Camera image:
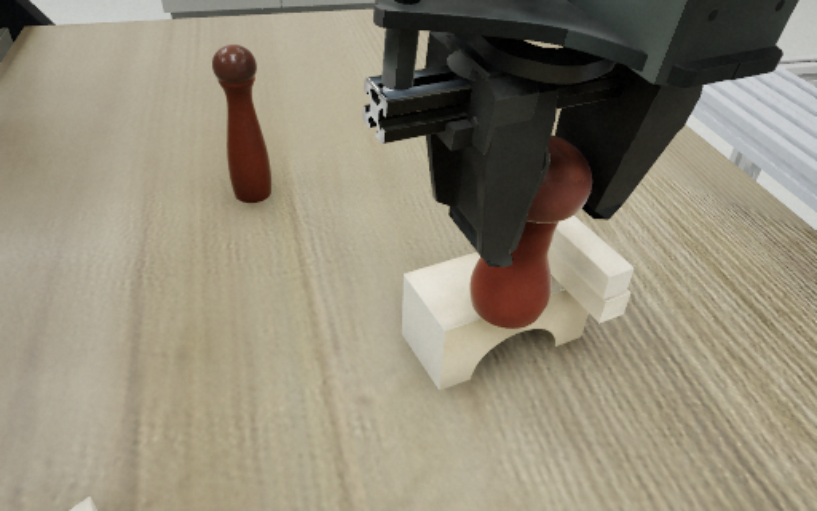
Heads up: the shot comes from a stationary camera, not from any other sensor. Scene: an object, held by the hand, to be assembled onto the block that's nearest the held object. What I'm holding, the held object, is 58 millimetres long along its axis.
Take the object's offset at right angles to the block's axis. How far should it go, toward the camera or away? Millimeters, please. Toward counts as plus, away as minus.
-13.5 mm

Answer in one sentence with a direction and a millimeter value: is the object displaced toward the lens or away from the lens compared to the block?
It is displaced 13.5 mm toward the lens.

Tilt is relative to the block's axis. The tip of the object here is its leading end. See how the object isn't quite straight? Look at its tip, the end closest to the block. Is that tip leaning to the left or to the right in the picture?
Left

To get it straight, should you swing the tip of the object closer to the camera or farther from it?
closer

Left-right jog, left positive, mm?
8.6 mm

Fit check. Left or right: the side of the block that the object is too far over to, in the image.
Right
